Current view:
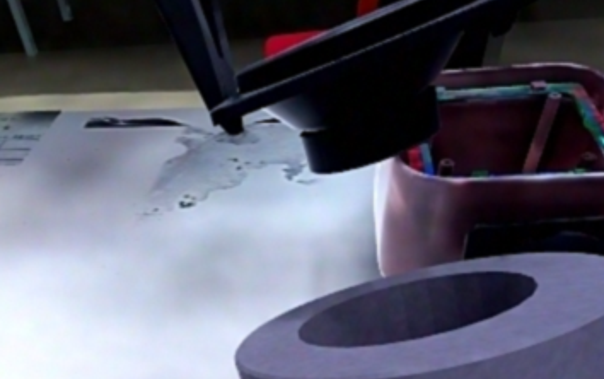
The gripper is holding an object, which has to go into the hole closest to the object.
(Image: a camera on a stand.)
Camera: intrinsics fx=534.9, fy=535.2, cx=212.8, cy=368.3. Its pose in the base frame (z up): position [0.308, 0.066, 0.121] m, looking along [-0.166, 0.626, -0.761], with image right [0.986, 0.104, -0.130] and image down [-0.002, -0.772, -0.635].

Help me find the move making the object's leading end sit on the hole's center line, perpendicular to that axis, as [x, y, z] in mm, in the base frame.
[-2.1, -18.0, 10.6]
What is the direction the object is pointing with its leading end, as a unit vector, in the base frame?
[0.27, -0.32, -0.91]
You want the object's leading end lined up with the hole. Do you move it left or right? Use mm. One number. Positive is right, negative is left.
0.5
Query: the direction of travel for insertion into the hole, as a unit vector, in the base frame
[0.24, -0.51, -0.82]
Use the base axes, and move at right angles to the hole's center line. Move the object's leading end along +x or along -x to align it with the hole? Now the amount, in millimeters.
-x, 2.1 mm
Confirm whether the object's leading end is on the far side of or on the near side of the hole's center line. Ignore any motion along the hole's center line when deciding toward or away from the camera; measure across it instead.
Far side
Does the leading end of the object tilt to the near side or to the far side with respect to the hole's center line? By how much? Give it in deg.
Far side, 12.1°
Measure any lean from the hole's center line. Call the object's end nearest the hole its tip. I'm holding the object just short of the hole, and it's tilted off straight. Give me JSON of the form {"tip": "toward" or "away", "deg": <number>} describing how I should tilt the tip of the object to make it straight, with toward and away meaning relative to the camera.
{"tip": "toward", "deg": 12.1}
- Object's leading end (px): (372, 150)
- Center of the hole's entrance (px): (407, 306)
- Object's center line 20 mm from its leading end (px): (351, 49)
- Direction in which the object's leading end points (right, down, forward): [0.35, 0.83, 0.44]
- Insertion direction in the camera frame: [0.29, 0.92, 0.27]
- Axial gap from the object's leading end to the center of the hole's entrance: 30.1 mm
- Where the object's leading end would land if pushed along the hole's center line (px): (400, 284)
